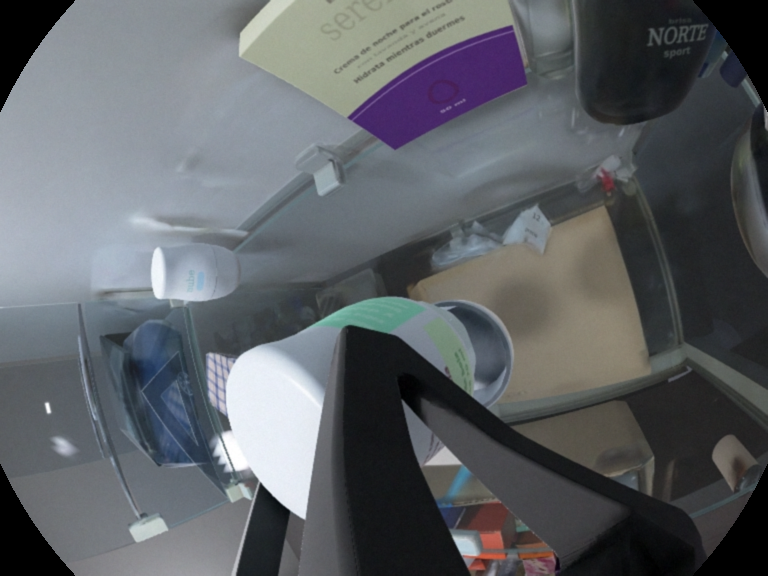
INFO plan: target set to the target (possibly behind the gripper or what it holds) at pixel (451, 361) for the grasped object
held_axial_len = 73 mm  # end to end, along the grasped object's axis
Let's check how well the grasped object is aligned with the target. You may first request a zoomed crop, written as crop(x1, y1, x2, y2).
crop(180, 170, 530, 520)
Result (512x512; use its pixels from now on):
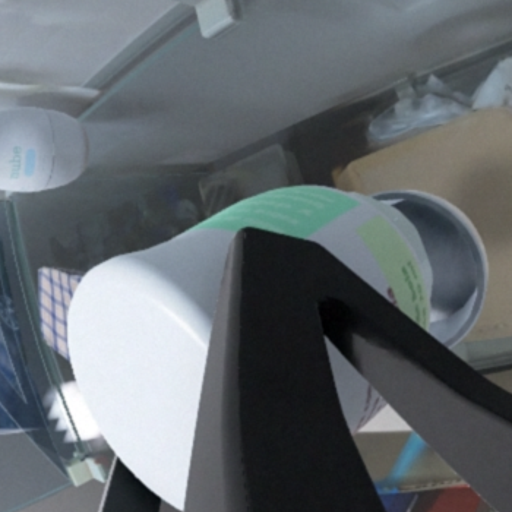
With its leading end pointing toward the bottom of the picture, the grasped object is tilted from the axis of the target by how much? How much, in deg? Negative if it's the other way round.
-3
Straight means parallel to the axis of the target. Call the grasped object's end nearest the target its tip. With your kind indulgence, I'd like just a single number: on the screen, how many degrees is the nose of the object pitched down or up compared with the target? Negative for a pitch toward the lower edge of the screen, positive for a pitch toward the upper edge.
+3°
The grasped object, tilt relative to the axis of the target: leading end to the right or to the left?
Left
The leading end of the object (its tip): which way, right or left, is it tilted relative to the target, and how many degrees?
Left, 2°
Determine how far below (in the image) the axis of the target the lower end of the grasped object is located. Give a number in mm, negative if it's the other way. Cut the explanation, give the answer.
-4.3
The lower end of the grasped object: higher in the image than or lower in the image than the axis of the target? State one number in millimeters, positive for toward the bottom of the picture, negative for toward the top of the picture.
-4.3
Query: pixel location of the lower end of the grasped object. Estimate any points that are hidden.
(351, 273)
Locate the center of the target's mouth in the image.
(397, 279)
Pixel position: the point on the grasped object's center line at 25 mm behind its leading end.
(307, 306)
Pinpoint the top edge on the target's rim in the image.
(400, 199)
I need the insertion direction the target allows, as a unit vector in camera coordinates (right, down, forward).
[0.52, -0.04, 0.85]
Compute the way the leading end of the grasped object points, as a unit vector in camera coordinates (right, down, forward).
[0.49, -0.09, 0.86]
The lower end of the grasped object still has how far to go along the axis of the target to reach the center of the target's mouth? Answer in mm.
13.5 mm
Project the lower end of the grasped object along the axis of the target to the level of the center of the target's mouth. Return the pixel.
(369, 262)
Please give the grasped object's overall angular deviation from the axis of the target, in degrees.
3 degrees
